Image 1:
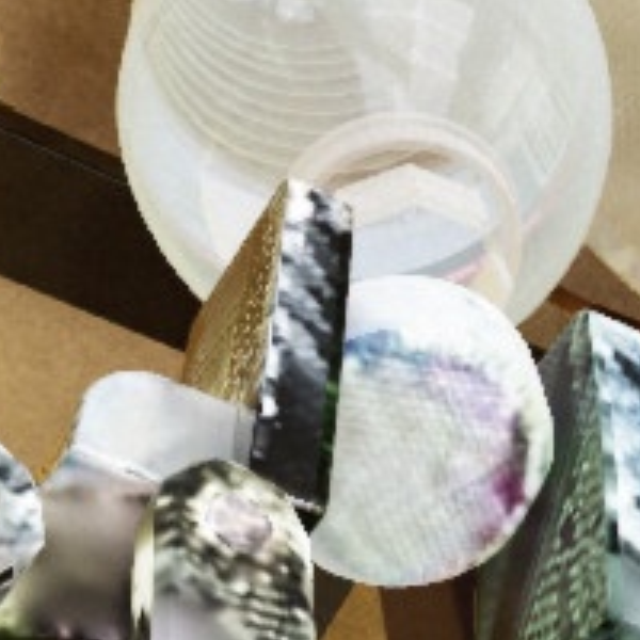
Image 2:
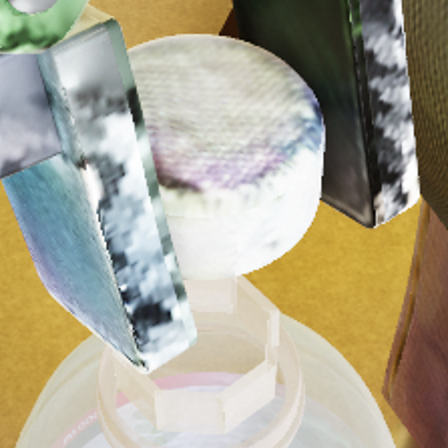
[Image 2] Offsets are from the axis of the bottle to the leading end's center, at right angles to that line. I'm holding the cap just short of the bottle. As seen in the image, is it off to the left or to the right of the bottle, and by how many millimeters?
To the right, 0.9 mm

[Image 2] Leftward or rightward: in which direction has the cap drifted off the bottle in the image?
Rightward

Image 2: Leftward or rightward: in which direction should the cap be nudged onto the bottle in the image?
Leftward

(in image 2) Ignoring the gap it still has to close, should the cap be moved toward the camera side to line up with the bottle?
Yes

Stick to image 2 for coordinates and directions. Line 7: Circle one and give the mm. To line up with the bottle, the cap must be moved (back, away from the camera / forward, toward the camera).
Forward, toward the camera, 4.2 mm

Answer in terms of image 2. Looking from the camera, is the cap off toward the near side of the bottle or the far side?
Far side
